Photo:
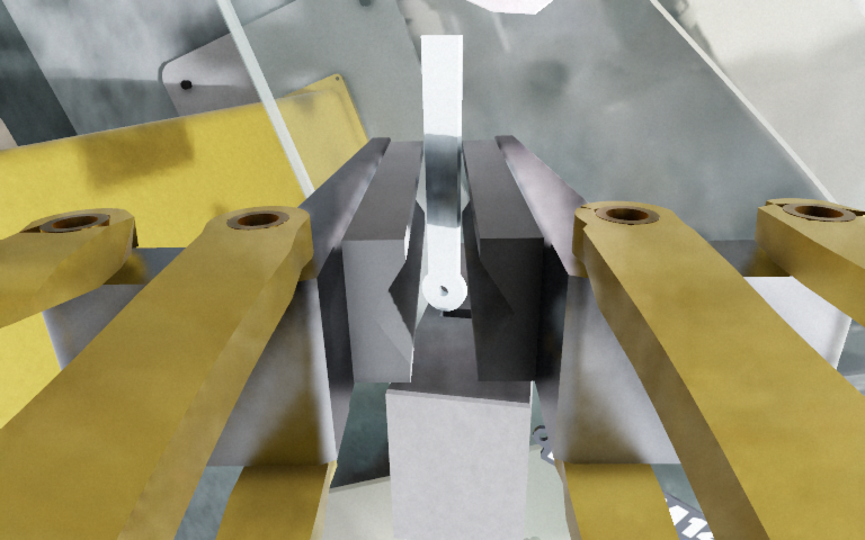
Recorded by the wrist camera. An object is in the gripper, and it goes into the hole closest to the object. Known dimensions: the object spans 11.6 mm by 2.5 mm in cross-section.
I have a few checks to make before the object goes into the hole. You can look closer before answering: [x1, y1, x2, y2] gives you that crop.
[350, 140, 570, 360]
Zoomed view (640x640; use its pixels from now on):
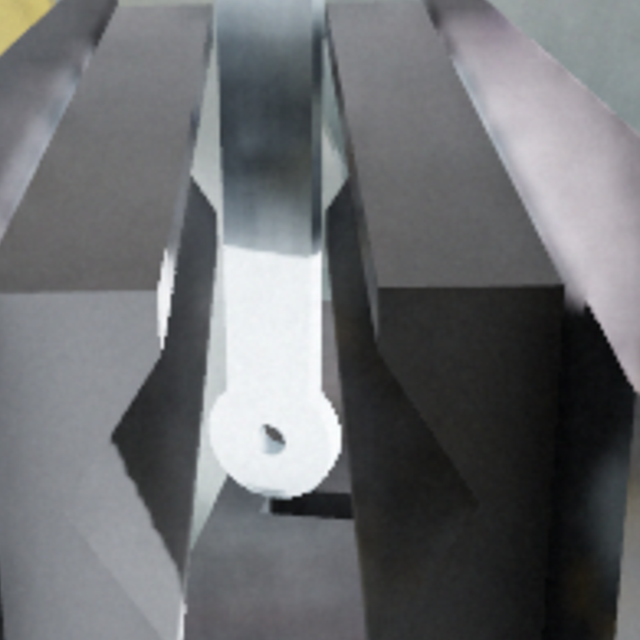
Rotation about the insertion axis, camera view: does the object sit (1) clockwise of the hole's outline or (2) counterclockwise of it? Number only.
1
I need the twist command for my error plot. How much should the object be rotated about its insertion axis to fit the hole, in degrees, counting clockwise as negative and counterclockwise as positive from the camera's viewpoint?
12°
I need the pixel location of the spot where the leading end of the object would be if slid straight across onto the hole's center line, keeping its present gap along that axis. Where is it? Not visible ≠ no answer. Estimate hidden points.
(344, 504)
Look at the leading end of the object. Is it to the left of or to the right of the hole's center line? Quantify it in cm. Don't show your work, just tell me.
Left, 0.6 cm
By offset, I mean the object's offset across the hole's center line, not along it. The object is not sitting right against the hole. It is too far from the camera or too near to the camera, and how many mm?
Too far from the camera, by 3 mm.
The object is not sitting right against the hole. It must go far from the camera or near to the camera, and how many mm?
Near to the camera, by 3 mm.
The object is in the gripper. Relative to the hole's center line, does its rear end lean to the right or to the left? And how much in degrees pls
0 degrees
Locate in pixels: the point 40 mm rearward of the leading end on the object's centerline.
(270, 55)
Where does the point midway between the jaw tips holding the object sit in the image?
(270, 133)
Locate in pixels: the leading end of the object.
(274, 490)
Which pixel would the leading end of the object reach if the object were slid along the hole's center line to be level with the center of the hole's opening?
(274, 491)
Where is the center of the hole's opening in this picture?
(344, 506)
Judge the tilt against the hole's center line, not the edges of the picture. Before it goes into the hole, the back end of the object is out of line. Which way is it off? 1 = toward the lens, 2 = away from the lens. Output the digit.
1
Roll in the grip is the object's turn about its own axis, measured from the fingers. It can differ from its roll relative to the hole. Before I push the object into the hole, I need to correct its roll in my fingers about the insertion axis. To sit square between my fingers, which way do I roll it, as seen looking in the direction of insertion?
Counterclockwise
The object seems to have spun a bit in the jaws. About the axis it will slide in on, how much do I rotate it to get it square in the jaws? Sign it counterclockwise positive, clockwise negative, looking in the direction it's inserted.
22°
